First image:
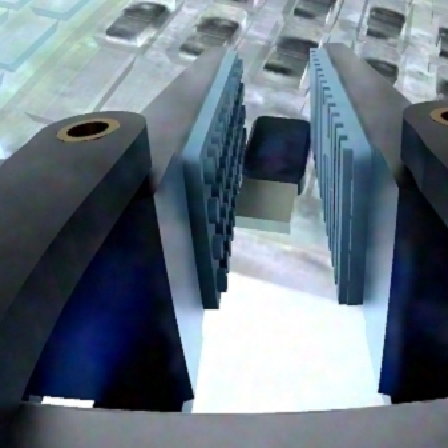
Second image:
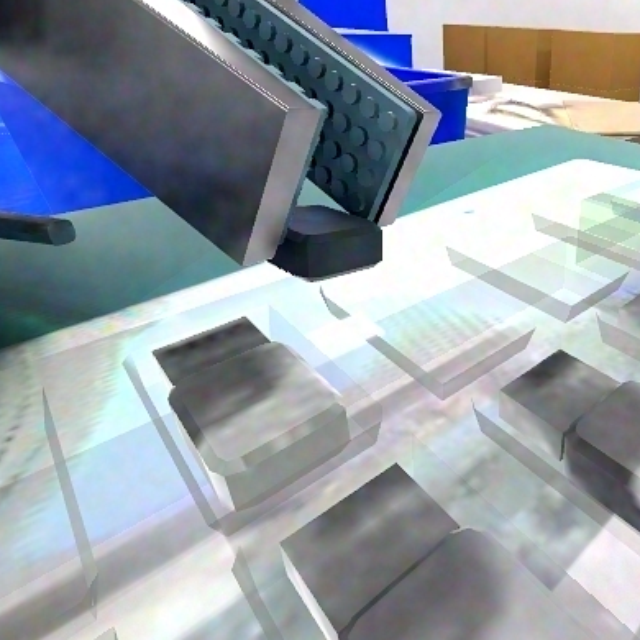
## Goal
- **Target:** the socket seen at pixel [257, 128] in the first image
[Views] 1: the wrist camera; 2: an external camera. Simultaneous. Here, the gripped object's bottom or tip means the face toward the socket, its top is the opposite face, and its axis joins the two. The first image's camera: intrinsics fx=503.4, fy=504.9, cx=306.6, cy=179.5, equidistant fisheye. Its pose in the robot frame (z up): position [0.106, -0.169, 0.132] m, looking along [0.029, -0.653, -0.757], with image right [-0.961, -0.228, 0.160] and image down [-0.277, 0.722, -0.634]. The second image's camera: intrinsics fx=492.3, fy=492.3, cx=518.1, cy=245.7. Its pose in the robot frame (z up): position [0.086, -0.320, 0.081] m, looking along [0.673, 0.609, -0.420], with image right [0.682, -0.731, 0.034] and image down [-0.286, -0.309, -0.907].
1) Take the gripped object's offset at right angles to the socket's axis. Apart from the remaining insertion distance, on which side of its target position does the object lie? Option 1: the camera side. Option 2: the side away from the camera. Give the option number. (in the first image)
1
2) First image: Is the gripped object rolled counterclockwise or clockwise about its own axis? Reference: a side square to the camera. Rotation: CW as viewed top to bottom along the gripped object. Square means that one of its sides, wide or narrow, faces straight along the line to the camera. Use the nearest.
Clockwise
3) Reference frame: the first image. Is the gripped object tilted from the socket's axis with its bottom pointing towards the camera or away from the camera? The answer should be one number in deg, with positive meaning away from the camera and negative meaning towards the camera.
2
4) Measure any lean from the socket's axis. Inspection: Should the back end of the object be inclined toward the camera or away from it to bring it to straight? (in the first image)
The back end should be inclined 2° away from the camera.
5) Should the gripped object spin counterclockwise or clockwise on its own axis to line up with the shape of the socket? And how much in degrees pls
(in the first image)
Clockwise, 5°
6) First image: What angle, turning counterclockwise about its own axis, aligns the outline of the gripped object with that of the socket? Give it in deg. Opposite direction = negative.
-5
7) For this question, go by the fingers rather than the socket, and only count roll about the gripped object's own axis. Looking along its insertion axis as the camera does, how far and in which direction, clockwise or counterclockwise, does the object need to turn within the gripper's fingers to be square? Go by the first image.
It needs to turn 11° counterclockwise in the fingers.
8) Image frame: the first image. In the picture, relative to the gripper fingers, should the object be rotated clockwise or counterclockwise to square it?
It should be rotated counterclockwise.
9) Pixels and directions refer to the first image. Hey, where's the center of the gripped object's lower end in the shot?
[274, 181]
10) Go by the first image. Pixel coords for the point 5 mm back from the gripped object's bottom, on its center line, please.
[273, 167]
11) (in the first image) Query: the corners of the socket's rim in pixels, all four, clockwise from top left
[242, 81], [307, 98], [274, 185], [199, 163]
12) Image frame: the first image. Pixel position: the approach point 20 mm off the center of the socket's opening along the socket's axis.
[264, 69]
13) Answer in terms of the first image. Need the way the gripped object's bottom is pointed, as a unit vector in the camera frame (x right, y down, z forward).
[-0.01, 0.62, 0.79]
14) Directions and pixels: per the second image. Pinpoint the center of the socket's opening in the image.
[422, 304]
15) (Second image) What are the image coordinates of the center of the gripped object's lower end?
[299, 253]
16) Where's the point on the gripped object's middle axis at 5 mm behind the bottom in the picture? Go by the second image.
[298, 224]
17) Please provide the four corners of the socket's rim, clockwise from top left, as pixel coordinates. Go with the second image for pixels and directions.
[314, 287], [409, 253], [541, 323], [442, 383]
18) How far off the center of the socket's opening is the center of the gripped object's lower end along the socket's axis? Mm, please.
5.4 mm
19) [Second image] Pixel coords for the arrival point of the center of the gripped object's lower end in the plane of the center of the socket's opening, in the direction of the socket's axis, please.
[304, 281]
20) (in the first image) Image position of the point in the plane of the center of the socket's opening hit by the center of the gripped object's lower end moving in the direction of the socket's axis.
[272, 195]
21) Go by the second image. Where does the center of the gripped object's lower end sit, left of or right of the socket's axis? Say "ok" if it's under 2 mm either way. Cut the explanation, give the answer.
Left
